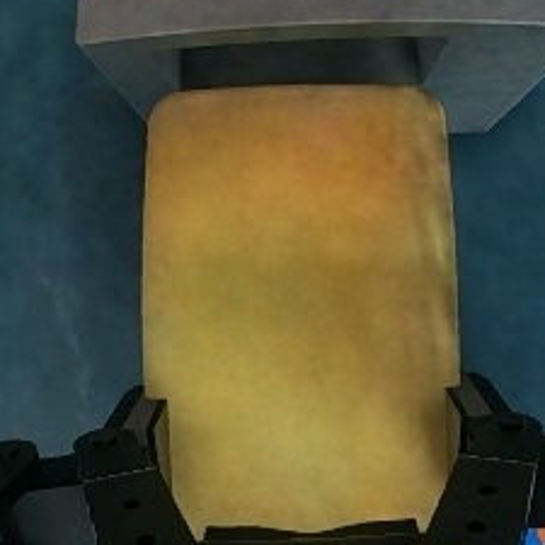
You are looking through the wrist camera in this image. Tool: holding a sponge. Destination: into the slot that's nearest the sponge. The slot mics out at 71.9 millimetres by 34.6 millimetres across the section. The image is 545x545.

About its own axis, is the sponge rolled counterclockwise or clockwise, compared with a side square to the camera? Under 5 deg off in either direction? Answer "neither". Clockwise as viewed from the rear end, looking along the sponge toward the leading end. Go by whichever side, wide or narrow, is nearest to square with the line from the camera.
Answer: neither

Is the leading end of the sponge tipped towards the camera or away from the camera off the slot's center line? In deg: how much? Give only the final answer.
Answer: 5 deg away

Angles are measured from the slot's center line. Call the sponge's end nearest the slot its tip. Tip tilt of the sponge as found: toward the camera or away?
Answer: As found, the tip is tilted 5° away from the camera.

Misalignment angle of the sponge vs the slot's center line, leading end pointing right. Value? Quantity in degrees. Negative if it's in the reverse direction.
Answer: 1
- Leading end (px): (293, 109)
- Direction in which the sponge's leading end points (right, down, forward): [-0.04, -0.99, 0.15]
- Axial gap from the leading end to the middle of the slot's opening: 11.6 mm
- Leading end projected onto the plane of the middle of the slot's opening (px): (291, 67)
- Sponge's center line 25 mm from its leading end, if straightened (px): (298, 204)
